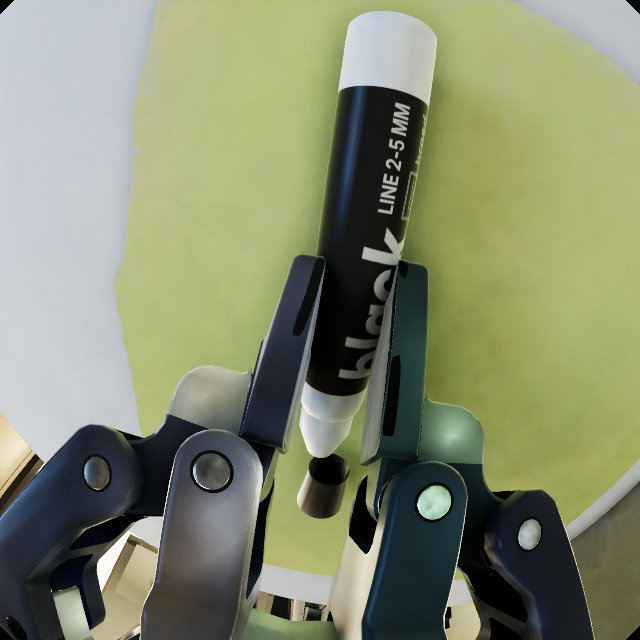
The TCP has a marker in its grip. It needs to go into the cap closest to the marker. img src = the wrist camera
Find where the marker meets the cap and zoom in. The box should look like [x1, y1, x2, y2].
[160, 300, 410, 550]
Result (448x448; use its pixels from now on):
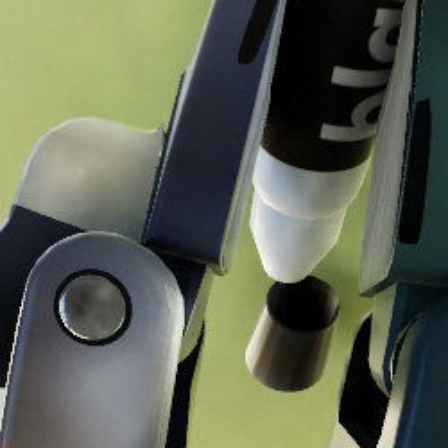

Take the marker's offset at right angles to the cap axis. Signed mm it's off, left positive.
4.9 mm

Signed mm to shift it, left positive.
-4.9 mm

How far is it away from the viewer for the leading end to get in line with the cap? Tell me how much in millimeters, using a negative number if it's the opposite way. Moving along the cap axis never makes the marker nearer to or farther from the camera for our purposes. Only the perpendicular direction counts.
6.4

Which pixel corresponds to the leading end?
(286, 265)

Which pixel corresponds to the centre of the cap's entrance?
(303, 302)

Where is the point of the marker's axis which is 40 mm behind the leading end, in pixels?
(328, 61)

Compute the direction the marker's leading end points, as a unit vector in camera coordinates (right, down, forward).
[-0.14, 0.90, 0.42]

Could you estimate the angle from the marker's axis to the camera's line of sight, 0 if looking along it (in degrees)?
41 deg

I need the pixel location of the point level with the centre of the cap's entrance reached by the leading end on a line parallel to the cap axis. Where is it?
(272, 320)

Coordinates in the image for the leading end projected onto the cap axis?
(320, 246)

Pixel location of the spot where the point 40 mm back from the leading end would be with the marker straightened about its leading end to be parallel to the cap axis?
(333, 65)
